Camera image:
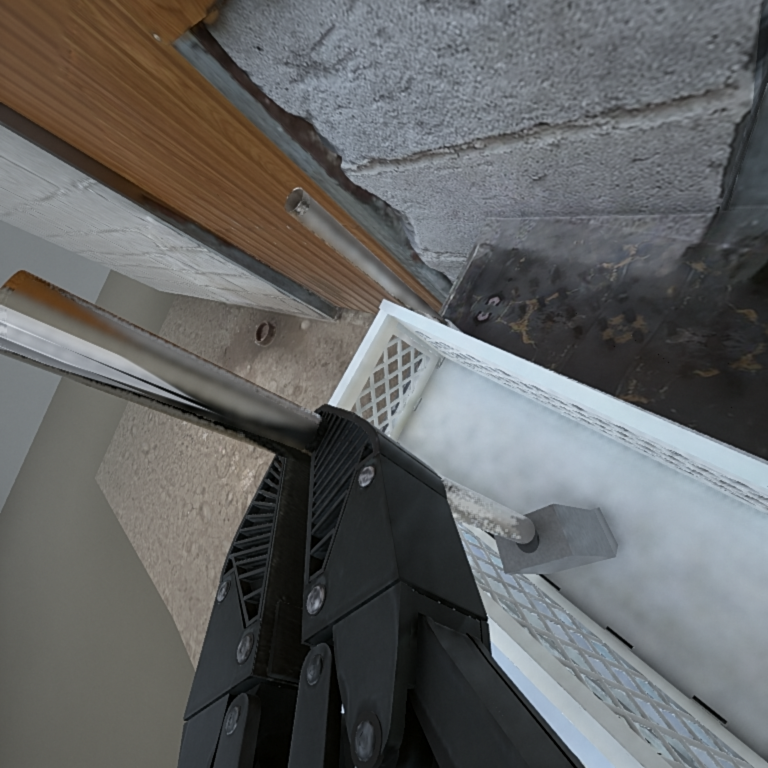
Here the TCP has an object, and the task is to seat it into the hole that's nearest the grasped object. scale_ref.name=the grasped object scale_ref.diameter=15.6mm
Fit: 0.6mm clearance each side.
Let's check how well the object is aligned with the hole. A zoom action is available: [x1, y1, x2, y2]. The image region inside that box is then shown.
[440, 440, 580, 580]
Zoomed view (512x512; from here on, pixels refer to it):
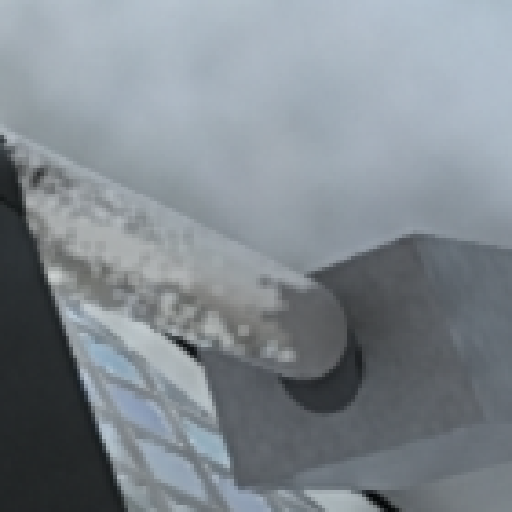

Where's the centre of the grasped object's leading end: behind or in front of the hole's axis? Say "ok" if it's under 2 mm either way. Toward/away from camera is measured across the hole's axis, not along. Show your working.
Leading end at (298, 327), hole at (317, 359)
Gap along the axis ≈ 10.6 mm
Pushed straight in, it lands at (336, 331)
Its miss has a component of 21.6 px toward the viewer
Scale that way ≈ 5.42 px/mm
Offset = 21.6 / 5.42 = 4.0 mm
So: in front

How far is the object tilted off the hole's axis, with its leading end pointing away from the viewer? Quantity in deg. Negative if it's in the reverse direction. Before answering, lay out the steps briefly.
Leading end at (298, 327)
50 mm back along its center line: (151, 264)
If it were straight, that would be at (86, 306)
The difference has a component of 58.2 px toward the viewer
At about 5.57 px/mm, that's 58.2 / 5.57 = 10.4 mm
Its rear end leans asin(10.4 / 50) = 12° that way, so its leading end points away from the viewer
So: +12
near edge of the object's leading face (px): (347, 332)
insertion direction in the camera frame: [0.81, 0.28, 0.52]
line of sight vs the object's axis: 23°
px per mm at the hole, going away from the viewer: 5.4
